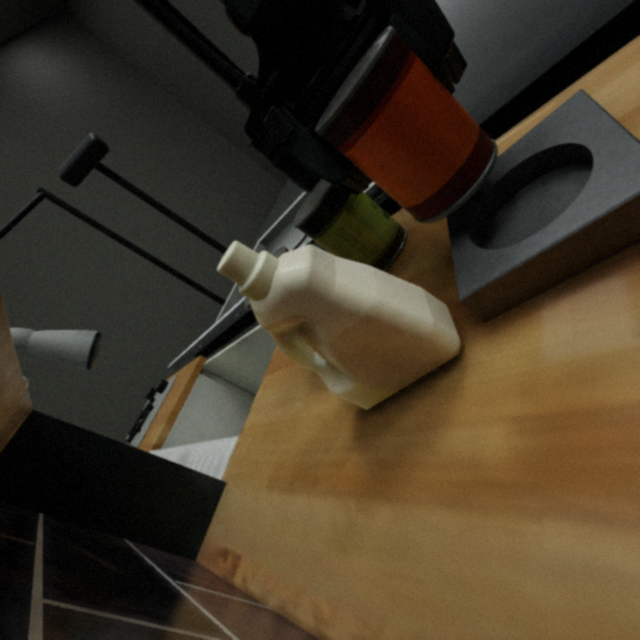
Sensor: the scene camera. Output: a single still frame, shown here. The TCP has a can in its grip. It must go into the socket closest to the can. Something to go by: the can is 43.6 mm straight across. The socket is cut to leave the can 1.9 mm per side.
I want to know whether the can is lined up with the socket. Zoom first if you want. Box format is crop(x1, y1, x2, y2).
crop(270, 10, 640, 380)
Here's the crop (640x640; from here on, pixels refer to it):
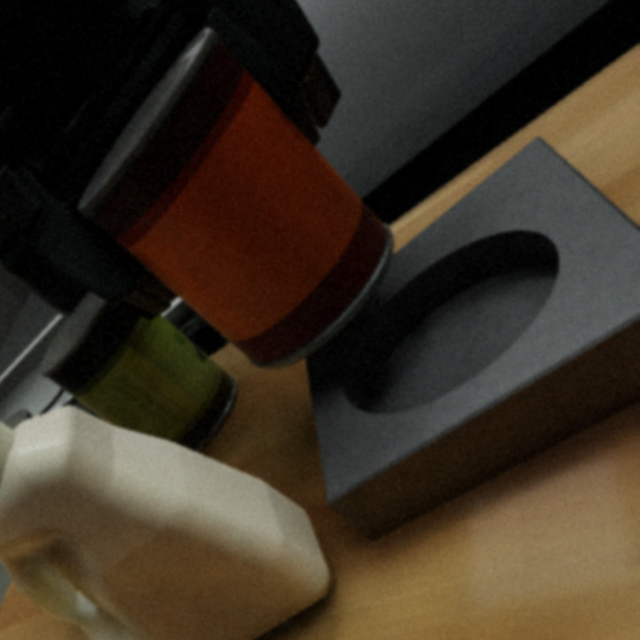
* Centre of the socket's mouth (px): (437,323)
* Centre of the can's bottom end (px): (316,299)
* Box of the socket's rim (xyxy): [343, 230, 558, 414]
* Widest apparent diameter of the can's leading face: 192 px
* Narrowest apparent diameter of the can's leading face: 71 px
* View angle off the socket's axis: 58°
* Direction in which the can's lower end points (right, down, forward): [0.78, 0.51, 0.37]
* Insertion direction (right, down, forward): [0.78, 0.51, 0.37]
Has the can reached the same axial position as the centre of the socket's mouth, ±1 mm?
No
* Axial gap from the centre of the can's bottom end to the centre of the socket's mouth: 12 mm
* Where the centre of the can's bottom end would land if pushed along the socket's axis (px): (347,330)
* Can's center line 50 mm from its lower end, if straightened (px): (175,157)
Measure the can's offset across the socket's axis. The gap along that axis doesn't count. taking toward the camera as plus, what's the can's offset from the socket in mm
-27 mm
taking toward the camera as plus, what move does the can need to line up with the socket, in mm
+27 mm
